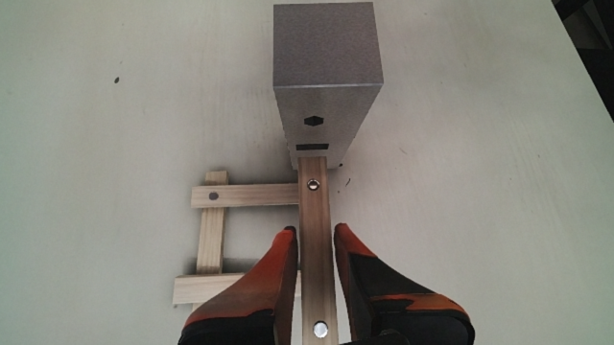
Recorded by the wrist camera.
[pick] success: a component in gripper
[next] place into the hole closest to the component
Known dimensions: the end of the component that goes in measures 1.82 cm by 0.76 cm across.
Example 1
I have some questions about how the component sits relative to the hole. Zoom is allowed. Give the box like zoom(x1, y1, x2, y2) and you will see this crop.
zoom(240, 120, 380, 260)
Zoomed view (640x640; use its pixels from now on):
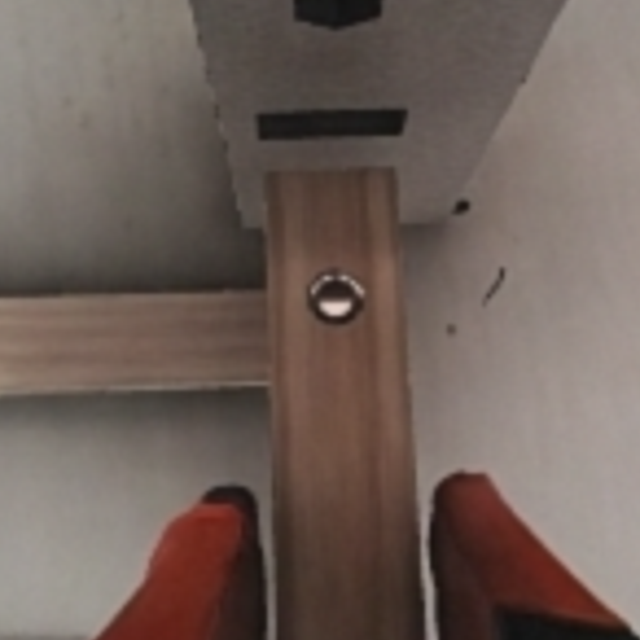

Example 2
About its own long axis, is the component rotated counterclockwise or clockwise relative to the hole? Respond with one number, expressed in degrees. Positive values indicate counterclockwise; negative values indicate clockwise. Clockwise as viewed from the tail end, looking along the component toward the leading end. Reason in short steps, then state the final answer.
Across its leading end, its midline runs from (264, 179) to (393, 175)
Matched to the hole, that would run from (264, 179) to (393, 175)
So it's rolled about 0°
=> 0

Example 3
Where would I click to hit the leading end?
(329, 177)

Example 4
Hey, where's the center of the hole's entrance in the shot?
(330, 124)

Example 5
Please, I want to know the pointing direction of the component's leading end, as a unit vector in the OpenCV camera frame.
[-0.04, -0.96, 0.27]

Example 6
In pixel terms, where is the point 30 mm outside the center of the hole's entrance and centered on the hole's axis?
(338, 328)

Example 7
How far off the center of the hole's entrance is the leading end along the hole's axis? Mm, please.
9.1 mm

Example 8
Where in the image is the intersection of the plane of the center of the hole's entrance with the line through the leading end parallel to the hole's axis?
(326, 116)
